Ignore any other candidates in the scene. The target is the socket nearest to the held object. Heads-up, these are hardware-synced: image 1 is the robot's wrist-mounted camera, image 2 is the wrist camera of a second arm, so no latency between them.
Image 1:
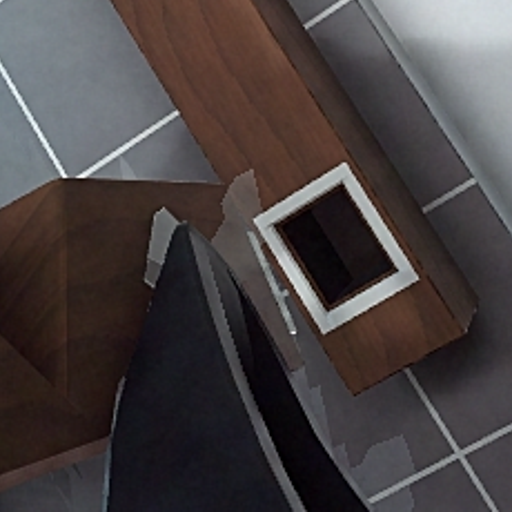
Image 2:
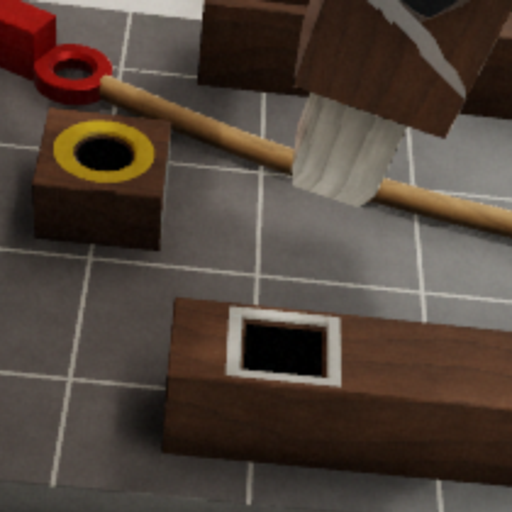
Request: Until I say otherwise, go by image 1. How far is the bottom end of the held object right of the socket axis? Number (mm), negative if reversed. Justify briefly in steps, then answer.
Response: Leading end at (248, 296), socket at (334, 248)
Gap along the axis ≈ 27.7 mm
Pushed straight in, it lands at (307, 247)
Its miss has a component of 27.3 px left
Scale that way ≈ 7.23 px/mm
Offset = 27.3 / 7.23 = 3.8 mm
Answer: -3.8
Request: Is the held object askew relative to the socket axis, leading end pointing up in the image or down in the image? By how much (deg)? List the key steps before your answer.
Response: Leading end at (248, 296)
50 mm back along its center line: (17, 339)
If it were straight, that would be at (65, 451)
The difference has a component of 102.3 px up in the image
At about 12.68 px/mm, that's 102.3 / 12.68 = 8.1 mm
Its back end leans asin(8.1 / 50) = 9° that way, so its leading end points down in the image
Answer: 9° down
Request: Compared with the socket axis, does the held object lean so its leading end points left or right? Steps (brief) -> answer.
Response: Leading end at (248, 296)
50 mm back along its center line: (17, 339)
If it were straight, that would be at (65, 451)
The difference has a component of 52.6 px left
At about 11.54 px/mm, that's 52.6 / 11.54 = 4.6 mm
Its back end leans asin(4.6 / 50) = 5° that way, so its leading end points right
Answer: Right
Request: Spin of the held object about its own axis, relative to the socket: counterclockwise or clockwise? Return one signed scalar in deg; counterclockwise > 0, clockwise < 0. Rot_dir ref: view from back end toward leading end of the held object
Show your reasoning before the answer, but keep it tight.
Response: Across its leading end, its midline runs from (230, 254) to (267, 340)
Matched to the socket, that would run from (227, 255) to (270, 338)
So it's rolled about 5° clockwise
Answer: -5
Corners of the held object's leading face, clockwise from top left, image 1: (200, 269), (261, 238), (299, 325), (236, 355)
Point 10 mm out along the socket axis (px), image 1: (316, 264)
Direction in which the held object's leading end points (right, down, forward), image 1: [0.42, 0.16, 0.89]
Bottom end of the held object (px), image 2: (327, 180)
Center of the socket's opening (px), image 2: (284, 345)
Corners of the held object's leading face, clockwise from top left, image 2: (294, 149), (364, 173), (361, 211), (288, 186)
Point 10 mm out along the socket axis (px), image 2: (293, 295)
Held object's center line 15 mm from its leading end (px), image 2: (369, 81)
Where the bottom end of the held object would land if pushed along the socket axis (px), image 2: (296, 332)
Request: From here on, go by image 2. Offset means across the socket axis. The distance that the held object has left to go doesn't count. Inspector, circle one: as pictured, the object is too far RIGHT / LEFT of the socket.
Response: Right
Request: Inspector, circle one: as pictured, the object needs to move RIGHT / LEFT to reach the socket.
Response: Left
